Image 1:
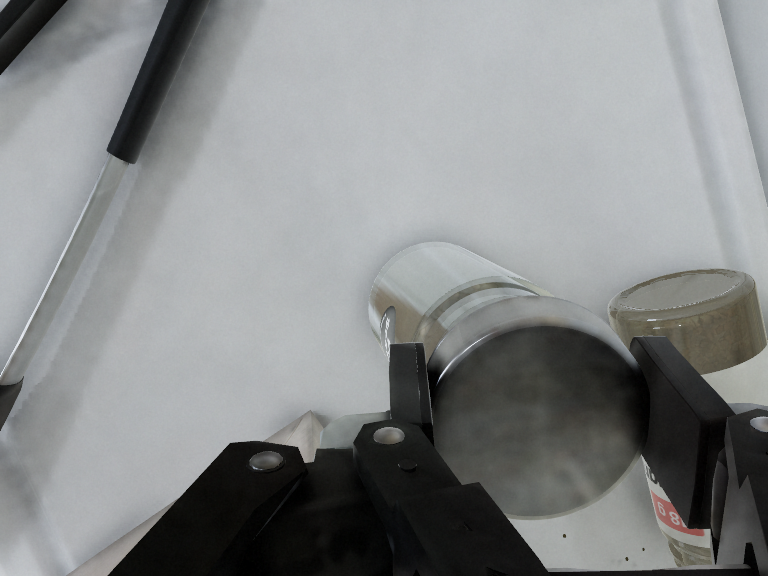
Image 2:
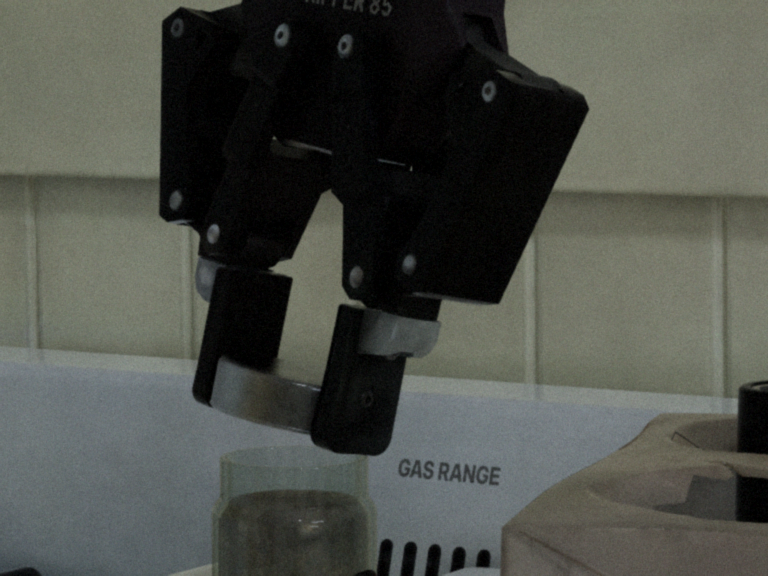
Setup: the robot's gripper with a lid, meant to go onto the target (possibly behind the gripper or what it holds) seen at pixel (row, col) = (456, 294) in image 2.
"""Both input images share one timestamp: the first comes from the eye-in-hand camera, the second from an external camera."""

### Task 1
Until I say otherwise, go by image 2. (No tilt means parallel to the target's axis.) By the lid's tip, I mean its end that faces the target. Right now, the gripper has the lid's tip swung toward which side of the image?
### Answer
Left
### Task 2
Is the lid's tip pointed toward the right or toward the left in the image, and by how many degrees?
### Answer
Toward the left, 11°
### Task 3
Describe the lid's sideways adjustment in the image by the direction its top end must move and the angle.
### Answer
Left, 11°
